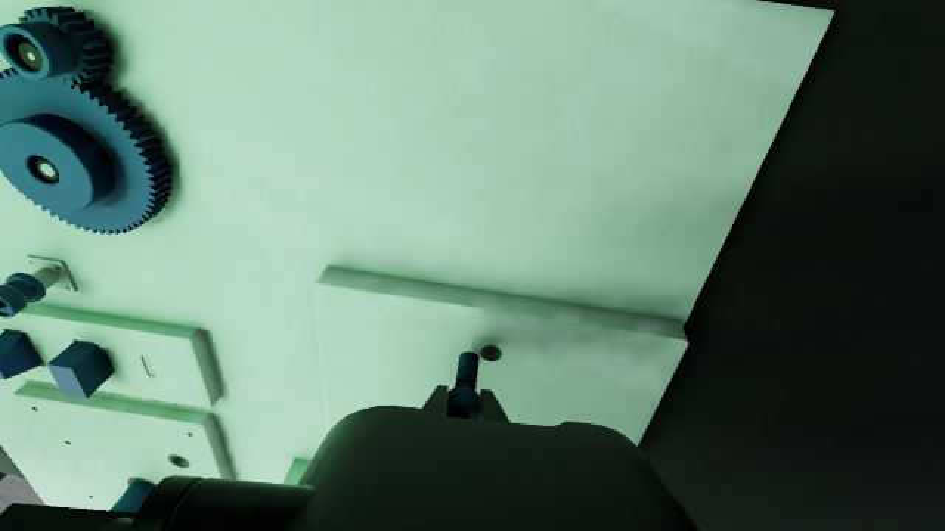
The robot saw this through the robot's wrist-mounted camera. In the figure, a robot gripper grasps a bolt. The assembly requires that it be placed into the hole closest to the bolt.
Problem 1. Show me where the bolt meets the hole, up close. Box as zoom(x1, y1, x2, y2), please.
zoom(400, 330, 550, 480)
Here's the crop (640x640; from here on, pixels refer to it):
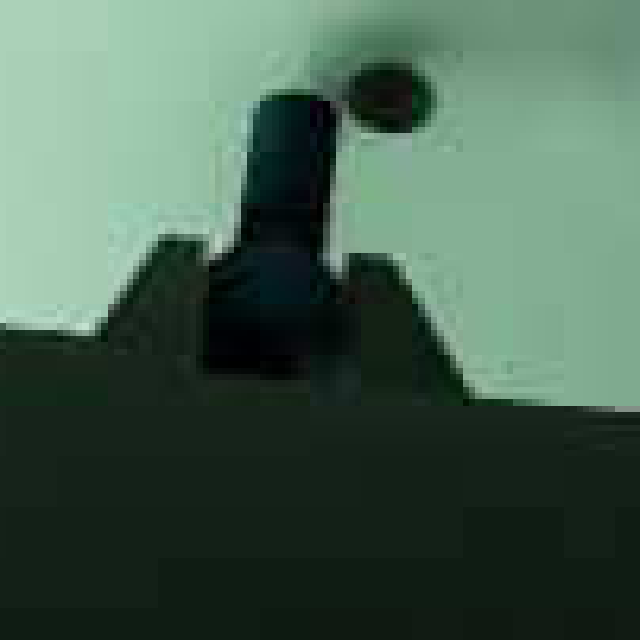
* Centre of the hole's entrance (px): (390, 100)
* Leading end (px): (297, 115)
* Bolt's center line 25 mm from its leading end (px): (265, 333)
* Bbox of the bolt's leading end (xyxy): [254, 85, 340, 145]
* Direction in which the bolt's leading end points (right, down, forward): [0.10, -0.58, 0.81]
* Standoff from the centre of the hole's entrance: 4.0 mm
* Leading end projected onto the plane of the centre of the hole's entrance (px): (301, 86)
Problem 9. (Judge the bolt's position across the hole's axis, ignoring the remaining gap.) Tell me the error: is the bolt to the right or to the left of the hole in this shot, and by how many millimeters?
To the left, 8.7 millimeters
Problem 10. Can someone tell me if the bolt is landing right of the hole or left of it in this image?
It's landing left of it.
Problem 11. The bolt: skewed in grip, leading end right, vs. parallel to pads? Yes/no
Yes
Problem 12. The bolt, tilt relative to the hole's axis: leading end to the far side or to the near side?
Near side
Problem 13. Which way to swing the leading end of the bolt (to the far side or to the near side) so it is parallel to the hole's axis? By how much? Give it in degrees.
Far side, 3°
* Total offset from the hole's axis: 8.7 mm
